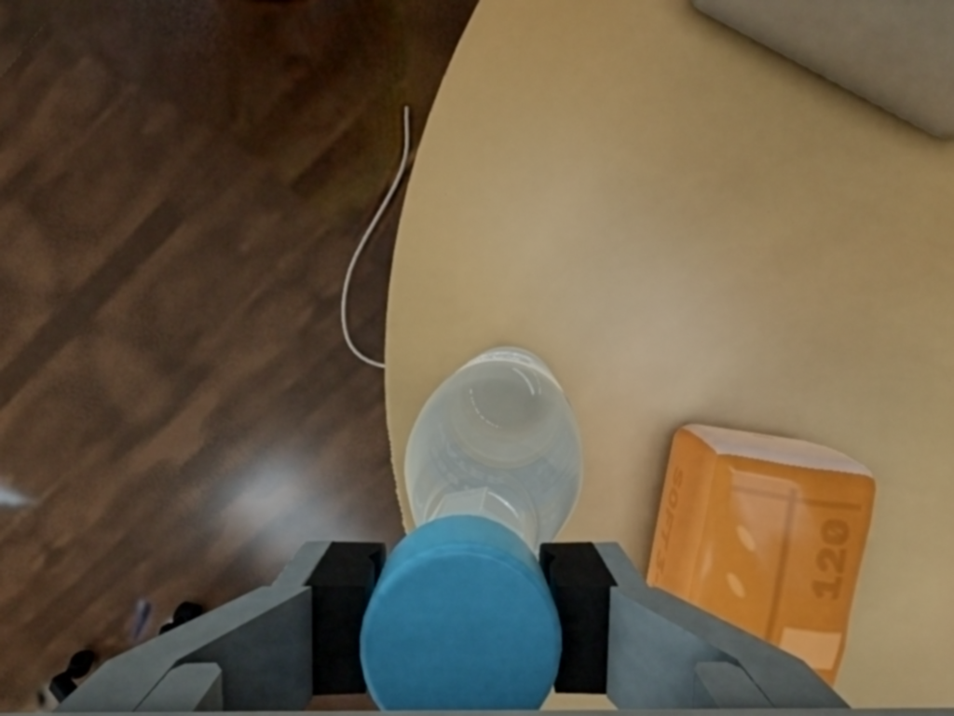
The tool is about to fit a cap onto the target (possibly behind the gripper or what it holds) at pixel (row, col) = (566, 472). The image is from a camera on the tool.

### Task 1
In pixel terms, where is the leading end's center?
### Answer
(462, 596)
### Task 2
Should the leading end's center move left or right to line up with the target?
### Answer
Right
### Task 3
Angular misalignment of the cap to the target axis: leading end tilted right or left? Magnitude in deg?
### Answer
Left, 6 deg
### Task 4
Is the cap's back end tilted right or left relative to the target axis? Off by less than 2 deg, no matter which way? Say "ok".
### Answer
Right
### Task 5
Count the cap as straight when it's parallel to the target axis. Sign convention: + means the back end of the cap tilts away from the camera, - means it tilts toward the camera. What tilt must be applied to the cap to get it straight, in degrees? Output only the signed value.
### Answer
+7
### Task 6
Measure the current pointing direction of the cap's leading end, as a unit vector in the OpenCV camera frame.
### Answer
[-0.03, 0.02, 1.00]
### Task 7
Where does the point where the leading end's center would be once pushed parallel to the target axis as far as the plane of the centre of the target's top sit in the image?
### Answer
(468, 567)
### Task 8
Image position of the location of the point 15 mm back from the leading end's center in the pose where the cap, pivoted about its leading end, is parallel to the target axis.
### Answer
(448, 658)
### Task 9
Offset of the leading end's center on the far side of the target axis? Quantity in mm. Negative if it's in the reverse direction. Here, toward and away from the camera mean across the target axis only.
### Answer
1
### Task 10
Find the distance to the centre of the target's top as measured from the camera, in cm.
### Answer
9.9 cm
